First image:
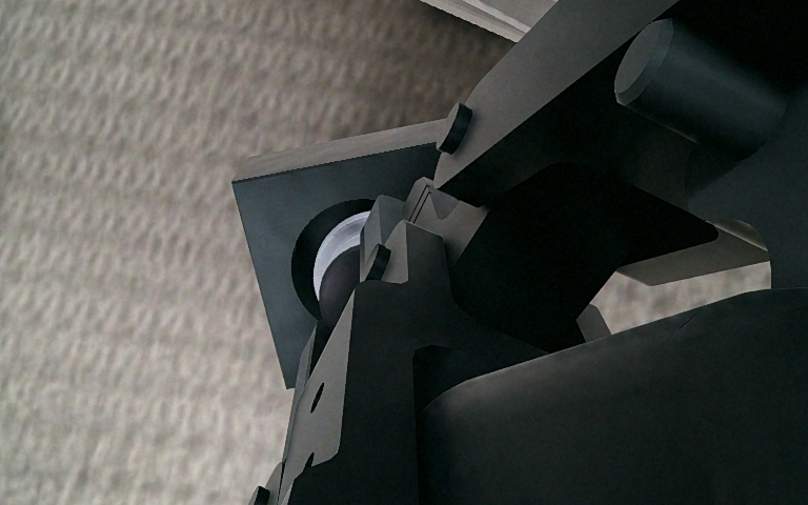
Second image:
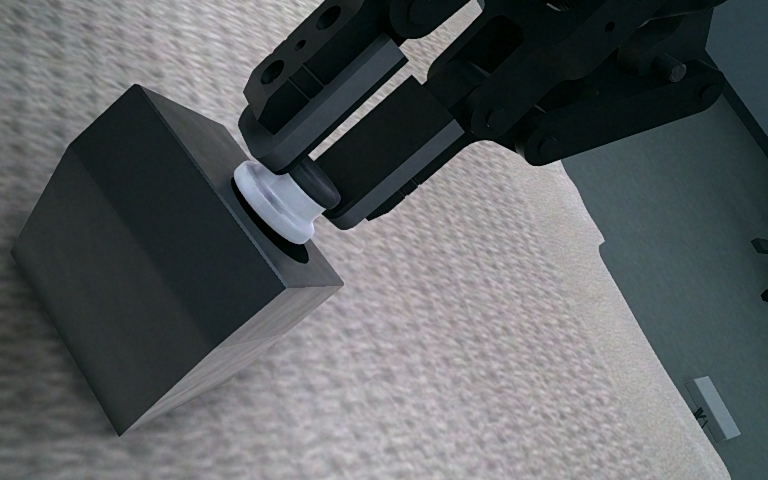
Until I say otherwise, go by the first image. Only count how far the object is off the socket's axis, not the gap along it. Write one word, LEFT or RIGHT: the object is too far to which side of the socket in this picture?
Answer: RIGHT
